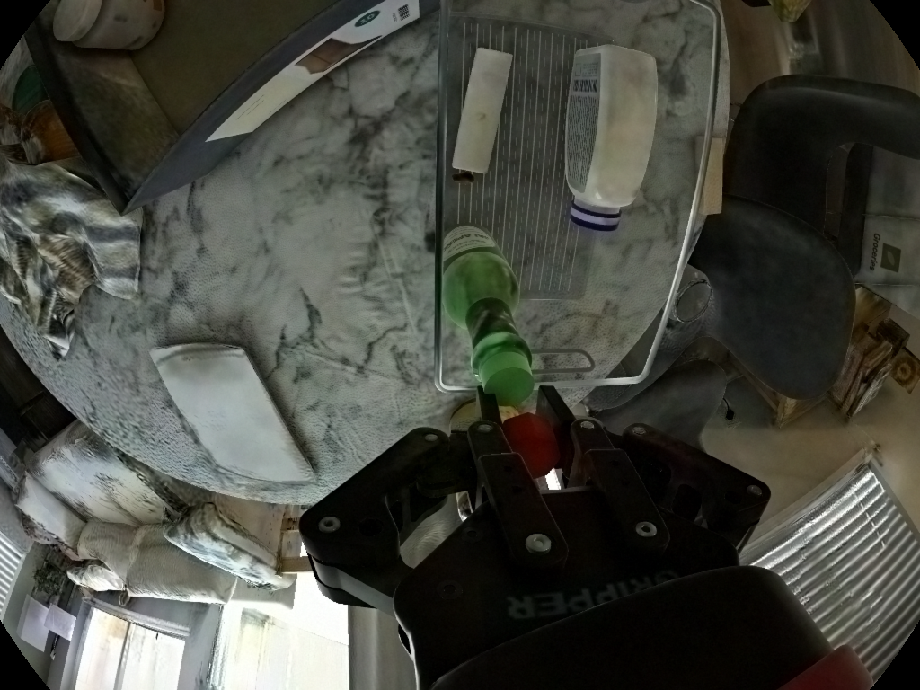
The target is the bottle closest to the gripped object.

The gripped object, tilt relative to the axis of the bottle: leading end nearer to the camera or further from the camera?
further
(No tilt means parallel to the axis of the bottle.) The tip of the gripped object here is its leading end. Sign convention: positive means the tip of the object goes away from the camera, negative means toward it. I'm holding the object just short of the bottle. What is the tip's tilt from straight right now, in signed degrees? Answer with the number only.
12
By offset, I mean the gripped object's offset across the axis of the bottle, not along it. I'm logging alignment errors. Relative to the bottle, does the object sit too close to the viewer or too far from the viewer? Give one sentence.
It sits too far from the viewer.
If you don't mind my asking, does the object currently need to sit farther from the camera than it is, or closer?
closer
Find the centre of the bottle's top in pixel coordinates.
(509, 388)
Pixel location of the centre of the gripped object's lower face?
(524, 438)
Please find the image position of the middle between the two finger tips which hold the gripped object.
(513, 404)
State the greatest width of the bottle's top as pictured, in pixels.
51 px
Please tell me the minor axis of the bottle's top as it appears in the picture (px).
38 px
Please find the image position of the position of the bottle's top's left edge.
(484, 395)
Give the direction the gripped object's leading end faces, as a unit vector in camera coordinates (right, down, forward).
[-0.02, -0.39, 0.92]
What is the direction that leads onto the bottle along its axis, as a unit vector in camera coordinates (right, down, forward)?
[-0.09, -0.56, 0.83]
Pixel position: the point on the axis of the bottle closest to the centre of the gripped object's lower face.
(520, 423)
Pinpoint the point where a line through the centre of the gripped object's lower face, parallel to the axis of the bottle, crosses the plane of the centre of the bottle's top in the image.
(514, 402)
